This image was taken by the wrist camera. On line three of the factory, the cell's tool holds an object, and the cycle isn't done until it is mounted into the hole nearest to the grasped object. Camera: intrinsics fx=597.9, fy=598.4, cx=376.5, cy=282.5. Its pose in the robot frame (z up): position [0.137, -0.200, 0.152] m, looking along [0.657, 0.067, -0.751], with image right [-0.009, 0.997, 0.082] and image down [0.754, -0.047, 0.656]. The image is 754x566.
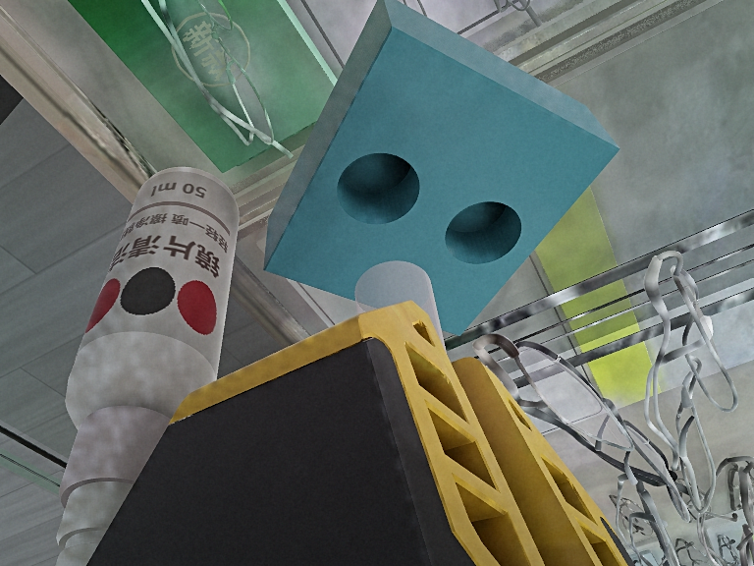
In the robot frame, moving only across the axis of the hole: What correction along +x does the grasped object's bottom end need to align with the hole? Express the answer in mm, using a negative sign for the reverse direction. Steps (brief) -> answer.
Move right ≈ 0.2 mm, along [-0.14, 0.99, 0.00]
Move farther from the camera ≈ -4.4 mm, along [0.99, 0.14, 0.00]
x: 0.2 × -0.14 + -4.4 × 0.99 = -4.4 mm
Answer: -4.4
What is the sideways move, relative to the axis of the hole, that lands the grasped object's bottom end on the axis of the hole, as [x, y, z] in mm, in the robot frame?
[-4.4, -0.5, 0.0]
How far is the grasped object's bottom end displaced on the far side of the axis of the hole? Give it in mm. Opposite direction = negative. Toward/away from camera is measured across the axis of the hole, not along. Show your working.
Leading end at [393, 290], hole at [378, 190]
Gap along the axis ≈ 32.7 mm
Pushed straight in, it lands at [380, 205]
Its miss has a component of 14.8 px farther from the camera
Scale that way ≈ 3.35 px/mm
Offset = 14.8 / 3.35 = 4.4 mm
Answer: 4.4
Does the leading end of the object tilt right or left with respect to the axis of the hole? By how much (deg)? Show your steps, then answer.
Leading end at [393, 290]
10 mm back along its center line: [398, 323]
If it were straight, that would be at [398, 324]
The difference has a component of 0.4 px right
At about 4.99 px/mm, that's 0.4 / 4.99 = 0.1 mm
Its rear end leans asin(0.1 / 10) = 1° that way, so its leading end points left
Answer: Left, 1°
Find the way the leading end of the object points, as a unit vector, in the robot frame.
[0.00, -0.01, -1.00]
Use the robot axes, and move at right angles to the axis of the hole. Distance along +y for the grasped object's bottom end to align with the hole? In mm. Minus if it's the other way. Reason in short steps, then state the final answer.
Move right ≈ 0.2 mm, along [-0.14, 0.99, 0.00]
Move farther from the camera ≈ -4.4 mm, along [0.99, 0.14, 0.00]
y: 0.2 × 0.99 + -4.4 × 0.14 = -0.4 mm
Answer: -0.4
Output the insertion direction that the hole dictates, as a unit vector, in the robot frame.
[0.00, 0.00, -1.00]
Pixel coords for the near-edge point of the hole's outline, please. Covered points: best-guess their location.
[372, 153]
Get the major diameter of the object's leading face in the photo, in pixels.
77 px
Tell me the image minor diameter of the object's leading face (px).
57 px
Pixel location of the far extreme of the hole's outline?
[383, 223]
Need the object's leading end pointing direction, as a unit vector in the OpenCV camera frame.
[-0.09, -0.65, 0.75]
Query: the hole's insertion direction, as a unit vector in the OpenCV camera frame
[-0.08, -0.66, 0.75]
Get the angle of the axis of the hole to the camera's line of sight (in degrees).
33°
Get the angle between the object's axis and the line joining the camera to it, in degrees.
42°
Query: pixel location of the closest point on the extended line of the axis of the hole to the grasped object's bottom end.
[391, 275]
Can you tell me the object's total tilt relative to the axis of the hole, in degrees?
0°
